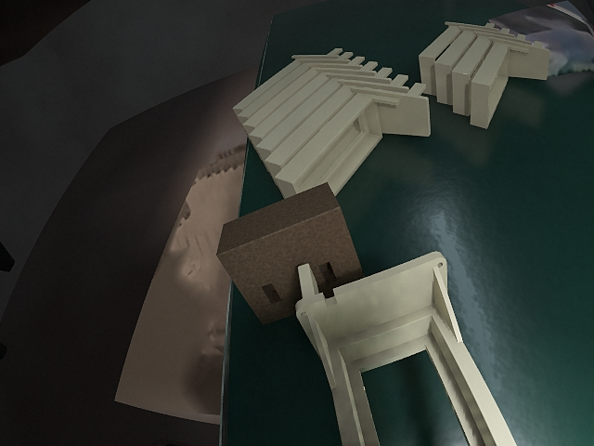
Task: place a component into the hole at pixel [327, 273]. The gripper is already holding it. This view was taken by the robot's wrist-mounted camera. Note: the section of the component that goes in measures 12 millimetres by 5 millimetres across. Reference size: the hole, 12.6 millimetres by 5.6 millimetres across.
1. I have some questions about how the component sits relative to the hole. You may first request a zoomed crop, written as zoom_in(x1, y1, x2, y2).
zoom_in(240, 210, 380, 350)
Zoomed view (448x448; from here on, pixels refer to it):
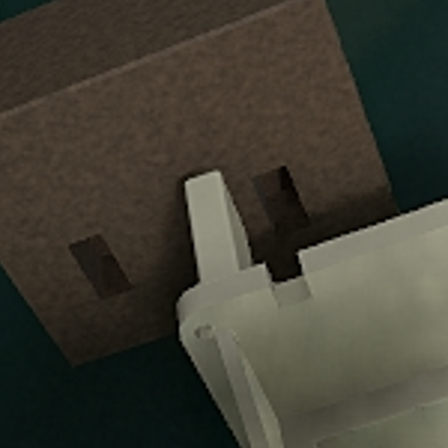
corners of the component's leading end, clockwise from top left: (182, 179), (218, 167), (245, 230), (211, 241)
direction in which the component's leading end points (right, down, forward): [-0.09, -0.50, 0.86]
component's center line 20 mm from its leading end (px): (234, 310)

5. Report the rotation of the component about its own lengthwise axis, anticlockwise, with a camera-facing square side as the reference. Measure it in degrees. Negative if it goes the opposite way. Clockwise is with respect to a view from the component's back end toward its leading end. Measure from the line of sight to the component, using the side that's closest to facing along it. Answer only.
10

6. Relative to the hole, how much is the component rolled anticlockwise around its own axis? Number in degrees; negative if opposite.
-2
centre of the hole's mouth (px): (281, 202)

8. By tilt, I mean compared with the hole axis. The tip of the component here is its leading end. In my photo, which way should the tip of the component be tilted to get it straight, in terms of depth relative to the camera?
Away from the camera

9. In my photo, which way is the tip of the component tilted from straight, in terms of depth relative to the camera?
Toward the camera

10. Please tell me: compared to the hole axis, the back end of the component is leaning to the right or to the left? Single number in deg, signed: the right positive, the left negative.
-1
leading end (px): (215, 205)
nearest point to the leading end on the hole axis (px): (293, 244)

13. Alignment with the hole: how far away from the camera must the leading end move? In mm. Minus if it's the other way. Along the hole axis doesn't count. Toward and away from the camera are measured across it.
10.2

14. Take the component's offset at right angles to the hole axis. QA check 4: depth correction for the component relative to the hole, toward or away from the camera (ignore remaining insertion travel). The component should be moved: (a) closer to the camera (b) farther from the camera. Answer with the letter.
b
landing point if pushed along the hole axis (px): (206, 164)
